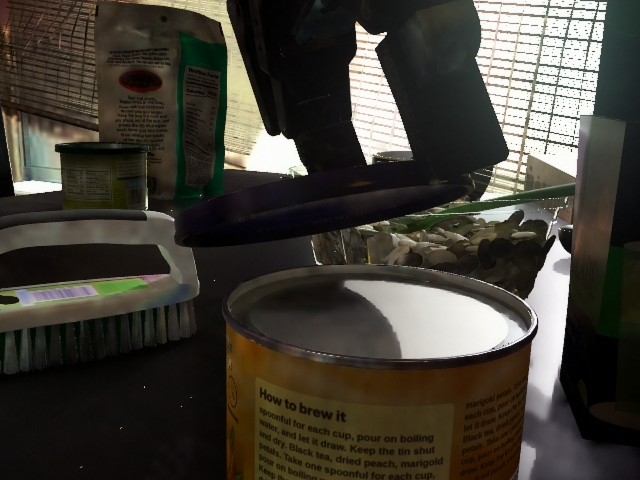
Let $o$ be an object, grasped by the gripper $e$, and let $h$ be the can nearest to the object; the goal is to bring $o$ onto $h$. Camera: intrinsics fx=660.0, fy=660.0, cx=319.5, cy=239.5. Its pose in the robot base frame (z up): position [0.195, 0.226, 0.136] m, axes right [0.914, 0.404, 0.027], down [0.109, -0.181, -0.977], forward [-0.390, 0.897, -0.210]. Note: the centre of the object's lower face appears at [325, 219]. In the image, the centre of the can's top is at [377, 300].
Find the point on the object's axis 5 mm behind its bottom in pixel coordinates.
[322, 203]

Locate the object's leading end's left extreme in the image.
[180, 246]

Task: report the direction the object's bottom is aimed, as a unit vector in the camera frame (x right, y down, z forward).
[0.18, 0.98, -0.08]

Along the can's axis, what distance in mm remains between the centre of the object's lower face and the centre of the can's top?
19.4 mm

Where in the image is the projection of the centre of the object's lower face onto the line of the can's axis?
[380, 233]

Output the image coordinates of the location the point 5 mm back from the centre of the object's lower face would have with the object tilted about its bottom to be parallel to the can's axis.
[325, 203]

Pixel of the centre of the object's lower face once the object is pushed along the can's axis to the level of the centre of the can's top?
[323, 282]

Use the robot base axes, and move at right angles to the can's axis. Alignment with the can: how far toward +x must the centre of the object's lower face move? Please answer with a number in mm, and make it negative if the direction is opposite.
20.9

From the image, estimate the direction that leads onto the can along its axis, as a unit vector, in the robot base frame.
[0.00, 0.00, -1.00]

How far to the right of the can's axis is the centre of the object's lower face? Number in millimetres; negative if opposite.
-16.0

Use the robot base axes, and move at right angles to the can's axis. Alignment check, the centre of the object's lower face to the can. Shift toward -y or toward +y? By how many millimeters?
10.1 mm -y

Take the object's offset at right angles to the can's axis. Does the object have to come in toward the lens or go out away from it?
in

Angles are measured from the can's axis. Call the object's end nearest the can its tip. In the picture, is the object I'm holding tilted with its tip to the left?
No

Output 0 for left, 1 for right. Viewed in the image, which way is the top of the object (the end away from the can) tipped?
0

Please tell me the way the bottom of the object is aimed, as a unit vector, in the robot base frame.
[0.30, -0.18, -0.94]

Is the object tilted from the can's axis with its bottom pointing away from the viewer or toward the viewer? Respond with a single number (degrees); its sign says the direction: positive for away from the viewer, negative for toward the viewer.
-16.1

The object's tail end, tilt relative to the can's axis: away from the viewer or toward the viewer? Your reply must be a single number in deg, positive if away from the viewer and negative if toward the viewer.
16.1

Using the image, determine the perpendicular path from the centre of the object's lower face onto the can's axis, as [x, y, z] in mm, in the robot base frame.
[20.9, -10.1, 0.0]
